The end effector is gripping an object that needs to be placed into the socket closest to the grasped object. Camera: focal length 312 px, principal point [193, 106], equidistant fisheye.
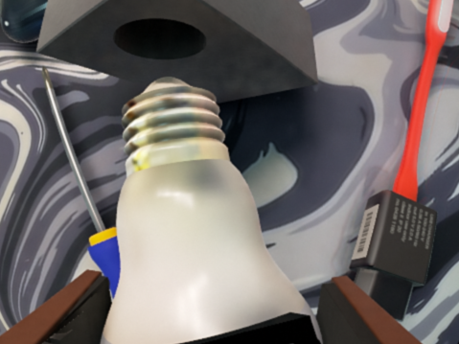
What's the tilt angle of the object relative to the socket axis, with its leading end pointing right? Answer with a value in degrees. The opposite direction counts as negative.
-10
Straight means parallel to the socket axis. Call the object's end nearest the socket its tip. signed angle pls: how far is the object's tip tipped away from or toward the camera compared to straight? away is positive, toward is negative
+9°
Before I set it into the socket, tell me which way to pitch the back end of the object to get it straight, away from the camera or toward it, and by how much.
Away from the camera by 9°
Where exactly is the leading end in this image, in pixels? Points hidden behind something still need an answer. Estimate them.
[165, 83]
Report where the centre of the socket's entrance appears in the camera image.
[159, 41]
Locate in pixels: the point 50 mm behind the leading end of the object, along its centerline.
[195, 273]
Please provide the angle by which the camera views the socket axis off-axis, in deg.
64°
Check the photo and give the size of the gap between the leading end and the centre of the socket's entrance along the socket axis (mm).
12.4 mm
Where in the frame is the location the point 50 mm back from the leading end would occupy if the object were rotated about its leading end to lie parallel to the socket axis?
[160, 269]
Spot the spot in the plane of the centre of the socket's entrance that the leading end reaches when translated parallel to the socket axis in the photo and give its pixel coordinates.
[167, 42]
